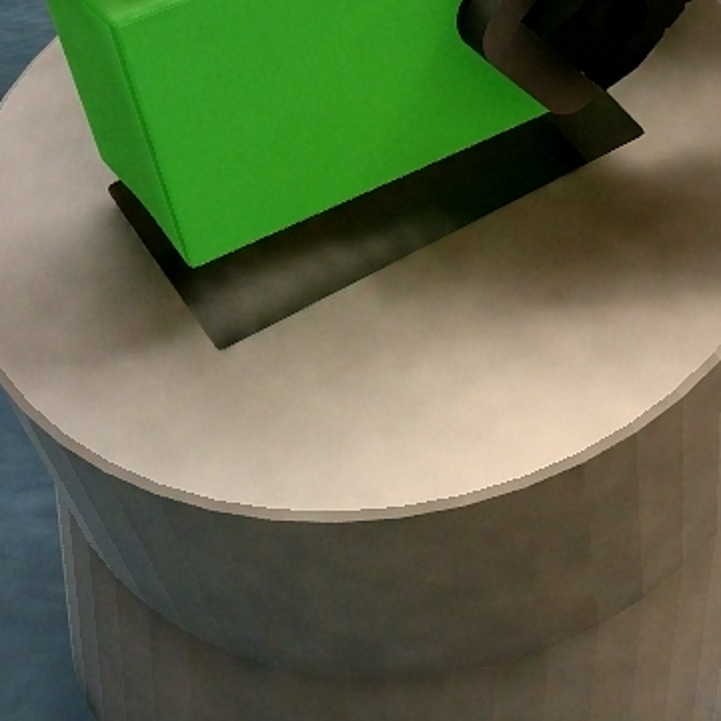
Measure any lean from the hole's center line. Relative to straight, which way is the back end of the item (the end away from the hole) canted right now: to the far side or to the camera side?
Far side
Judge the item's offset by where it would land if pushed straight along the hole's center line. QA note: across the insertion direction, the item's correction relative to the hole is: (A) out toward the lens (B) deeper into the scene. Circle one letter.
A
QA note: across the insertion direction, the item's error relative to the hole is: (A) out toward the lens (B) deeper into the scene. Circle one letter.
B
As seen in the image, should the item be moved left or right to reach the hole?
Right
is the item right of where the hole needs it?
no
